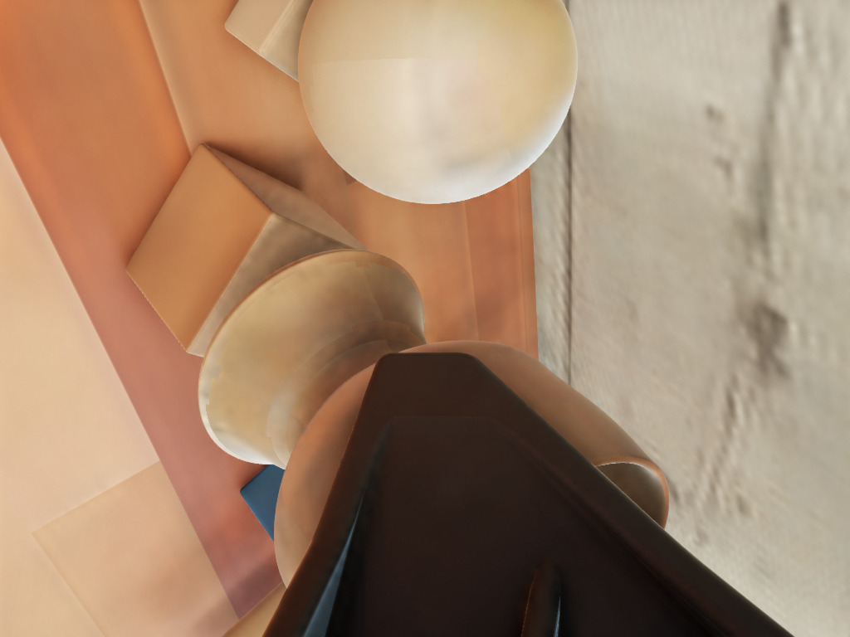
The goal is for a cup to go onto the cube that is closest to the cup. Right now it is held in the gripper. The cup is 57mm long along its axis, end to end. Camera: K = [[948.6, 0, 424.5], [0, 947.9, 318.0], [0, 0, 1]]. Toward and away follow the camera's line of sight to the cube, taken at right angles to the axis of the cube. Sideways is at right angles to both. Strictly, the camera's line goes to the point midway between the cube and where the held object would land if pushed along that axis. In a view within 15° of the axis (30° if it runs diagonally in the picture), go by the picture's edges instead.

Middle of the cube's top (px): (287, 305)
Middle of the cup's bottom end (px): (312, 355)
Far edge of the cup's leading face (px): (365, 412)
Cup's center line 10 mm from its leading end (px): (343, 390)
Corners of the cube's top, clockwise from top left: (274, 211), (382, 263), (299, 386), (183, 352)
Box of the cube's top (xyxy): [183, 211, 382, 386]
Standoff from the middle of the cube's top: 18 mm
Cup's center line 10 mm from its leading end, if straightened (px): (343, 390)
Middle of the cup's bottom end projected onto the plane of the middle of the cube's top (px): (261, 298)

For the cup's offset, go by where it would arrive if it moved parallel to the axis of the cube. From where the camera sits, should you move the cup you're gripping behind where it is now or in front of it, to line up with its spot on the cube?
Behind

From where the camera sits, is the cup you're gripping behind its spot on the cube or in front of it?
In front

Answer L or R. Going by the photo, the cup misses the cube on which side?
L

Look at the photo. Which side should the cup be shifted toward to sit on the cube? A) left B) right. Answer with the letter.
B
